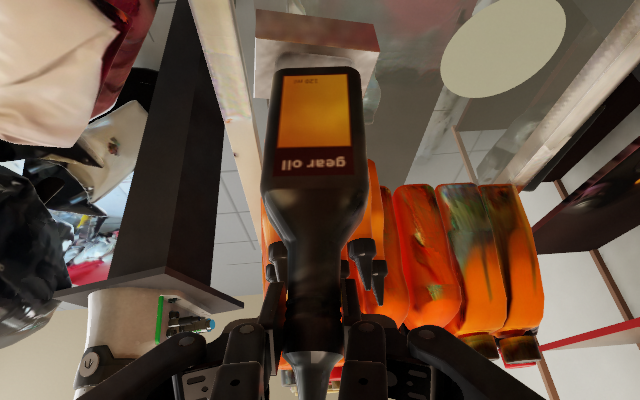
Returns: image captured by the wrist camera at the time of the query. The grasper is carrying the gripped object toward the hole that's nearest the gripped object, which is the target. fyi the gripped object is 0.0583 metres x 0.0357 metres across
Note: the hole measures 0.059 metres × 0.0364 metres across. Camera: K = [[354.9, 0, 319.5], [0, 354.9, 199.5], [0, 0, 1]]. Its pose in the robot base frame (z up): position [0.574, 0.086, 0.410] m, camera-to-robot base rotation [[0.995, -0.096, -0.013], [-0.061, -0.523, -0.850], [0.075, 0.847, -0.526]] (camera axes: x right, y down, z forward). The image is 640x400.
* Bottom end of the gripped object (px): [316, 86]
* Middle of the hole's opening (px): [314, 75]
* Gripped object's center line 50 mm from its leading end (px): [316, 141]
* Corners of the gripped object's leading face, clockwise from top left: [272, 67], [358, 64], [356, 103], [279, 106]
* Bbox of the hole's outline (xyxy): [272, 49, 358, 98]
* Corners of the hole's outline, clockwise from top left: [276, 49], [358, 59], [346, 98], [272, 91]
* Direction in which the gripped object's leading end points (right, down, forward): [0.01, -0.84, 0.54]
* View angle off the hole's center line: 39°
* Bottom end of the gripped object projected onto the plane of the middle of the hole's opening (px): [314, 63]
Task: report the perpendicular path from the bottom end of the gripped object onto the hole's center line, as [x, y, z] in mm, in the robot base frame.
[-1.0, -10.5, 0.0]
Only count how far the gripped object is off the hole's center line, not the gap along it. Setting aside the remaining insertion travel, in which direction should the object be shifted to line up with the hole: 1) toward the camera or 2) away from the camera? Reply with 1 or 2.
2
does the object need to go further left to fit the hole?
yes
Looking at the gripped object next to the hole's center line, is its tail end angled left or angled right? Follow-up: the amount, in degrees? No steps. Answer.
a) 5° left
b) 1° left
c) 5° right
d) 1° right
a
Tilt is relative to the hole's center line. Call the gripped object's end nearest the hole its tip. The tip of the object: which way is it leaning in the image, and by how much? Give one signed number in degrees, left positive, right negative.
-5°
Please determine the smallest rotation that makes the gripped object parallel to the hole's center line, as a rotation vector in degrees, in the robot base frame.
[1, 5, 0]
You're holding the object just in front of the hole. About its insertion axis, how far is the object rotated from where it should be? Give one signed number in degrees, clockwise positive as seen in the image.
-13°
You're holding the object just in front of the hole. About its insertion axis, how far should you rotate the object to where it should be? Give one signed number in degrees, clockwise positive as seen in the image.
+13°
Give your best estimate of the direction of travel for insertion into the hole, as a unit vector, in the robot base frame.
[0.00, 0.00, -1.00]
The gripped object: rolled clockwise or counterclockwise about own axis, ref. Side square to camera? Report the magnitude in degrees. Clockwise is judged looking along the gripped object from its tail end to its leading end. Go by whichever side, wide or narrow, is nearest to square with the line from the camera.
Counterclockwise, 4°
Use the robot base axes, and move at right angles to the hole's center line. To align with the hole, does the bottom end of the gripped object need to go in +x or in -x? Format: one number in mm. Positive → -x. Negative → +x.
1.0
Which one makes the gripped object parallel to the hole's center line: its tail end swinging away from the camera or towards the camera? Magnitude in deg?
Away, 1°
